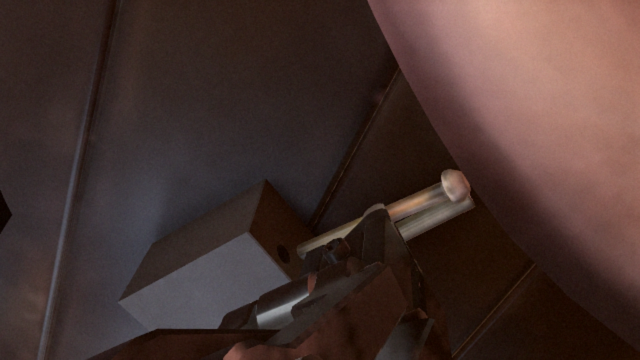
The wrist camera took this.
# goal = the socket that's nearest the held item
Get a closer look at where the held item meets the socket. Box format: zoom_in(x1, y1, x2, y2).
zoom_in(250, 180, 360, 290)
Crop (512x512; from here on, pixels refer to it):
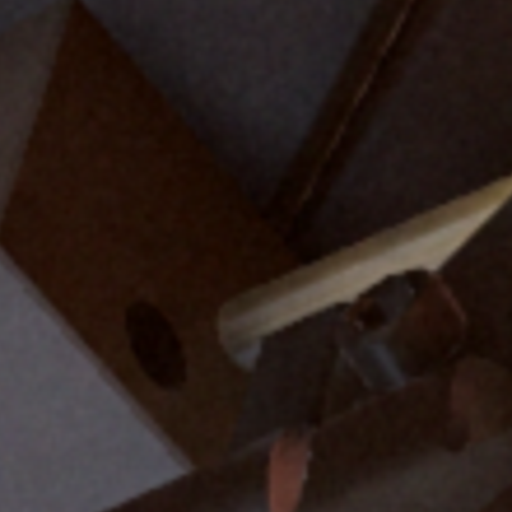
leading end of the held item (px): (237, 338)
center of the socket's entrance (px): (156, 345)
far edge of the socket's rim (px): (177, 335)
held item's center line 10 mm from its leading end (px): (361, 284)
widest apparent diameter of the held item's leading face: 75 px
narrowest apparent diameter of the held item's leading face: 37 px
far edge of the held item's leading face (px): (254, 329)
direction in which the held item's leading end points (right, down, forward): [-0.81, 0.40, 0.42]
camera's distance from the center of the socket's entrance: 15.1 cm
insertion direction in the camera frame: [-0.82, 0.46, 0.34]
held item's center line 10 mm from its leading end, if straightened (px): (363, 274)
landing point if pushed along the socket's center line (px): (220, 346)
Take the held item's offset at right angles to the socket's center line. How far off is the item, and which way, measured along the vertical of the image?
2 mm toward the bottom
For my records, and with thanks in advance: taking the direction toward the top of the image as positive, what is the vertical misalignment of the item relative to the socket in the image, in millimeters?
-2 mm
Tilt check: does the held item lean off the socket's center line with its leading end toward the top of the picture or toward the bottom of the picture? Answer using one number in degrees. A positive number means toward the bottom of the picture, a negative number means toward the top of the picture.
-3
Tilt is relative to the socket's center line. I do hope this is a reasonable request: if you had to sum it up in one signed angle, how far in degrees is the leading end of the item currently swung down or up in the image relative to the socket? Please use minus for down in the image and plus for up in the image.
+3°
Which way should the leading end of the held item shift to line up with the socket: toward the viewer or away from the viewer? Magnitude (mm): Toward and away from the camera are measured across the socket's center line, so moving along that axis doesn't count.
toward, 8 mm
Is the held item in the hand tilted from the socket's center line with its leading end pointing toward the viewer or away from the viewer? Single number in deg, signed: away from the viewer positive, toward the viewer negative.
5
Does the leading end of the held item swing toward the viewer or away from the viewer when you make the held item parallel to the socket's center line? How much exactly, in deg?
toward, 5°
